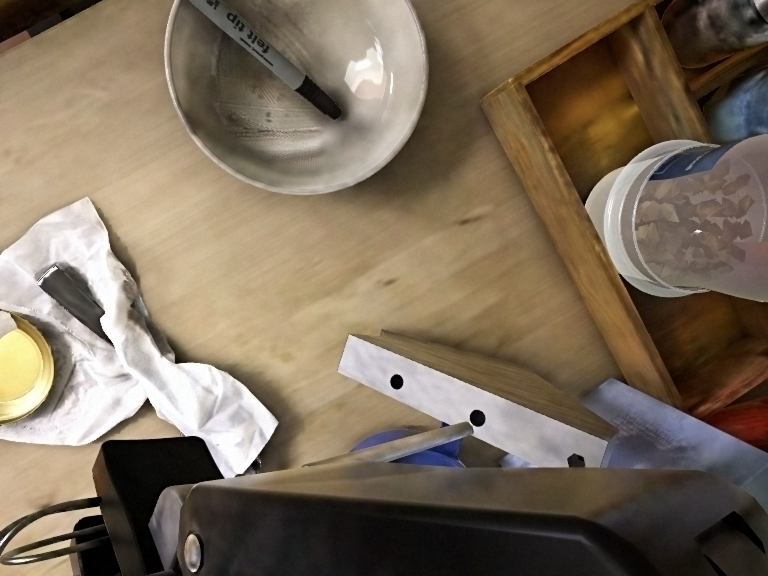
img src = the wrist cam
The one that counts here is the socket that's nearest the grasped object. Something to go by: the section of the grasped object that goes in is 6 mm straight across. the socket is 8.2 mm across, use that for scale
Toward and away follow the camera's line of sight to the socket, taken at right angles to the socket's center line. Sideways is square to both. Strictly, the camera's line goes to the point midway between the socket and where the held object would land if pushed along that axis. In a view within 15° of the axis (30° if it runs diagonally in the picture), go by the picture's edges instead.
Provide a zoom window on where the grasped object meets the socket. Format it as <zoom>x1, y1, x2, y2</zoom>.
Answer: <zoom>430, 340, 550, 460</zoom>
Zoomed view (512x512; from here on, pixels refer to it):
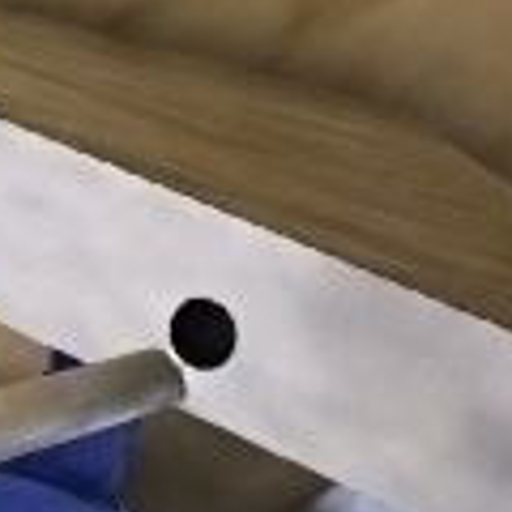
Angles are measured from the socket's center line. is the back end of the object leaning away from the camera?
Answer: yes
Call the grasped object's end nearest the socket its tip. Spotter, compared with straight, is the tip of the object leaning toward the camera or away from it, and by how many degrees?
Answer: Toward the camera, 6°
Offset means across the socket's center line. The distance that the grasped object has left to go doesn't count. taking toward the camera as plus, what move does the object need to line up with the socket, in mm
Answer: -7.3 mm
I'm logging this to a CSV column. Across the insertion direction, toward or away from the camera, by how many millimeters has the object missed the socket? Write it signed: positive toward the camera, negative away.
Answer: 7.3
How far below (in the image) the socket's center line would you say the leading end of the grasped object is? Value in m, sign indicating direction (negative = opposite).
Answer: 0.0031
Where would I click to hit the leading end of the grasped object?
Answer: (177, 371)
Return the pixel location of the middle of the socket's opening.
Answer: (202, 333)
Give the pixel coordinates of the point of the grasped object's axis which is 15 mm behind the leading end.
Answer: (107, 392)
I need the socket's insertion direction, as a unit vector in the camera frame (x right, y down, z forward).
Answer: [0.50, 0.13, 0.85]
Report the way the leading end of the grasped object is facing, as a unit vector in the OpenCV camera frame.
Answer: [0.59, 0.09, 0.80]
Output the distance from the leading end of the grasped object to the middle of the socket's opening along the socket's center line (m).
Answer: 0.0293
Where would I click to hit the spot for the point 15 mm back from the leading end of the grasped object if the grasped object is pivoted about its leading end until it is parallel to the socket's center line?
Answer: (122, 388)
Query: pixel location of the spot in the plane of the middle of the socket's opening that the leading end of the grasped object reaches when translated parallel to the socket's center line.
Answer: (269, 344)
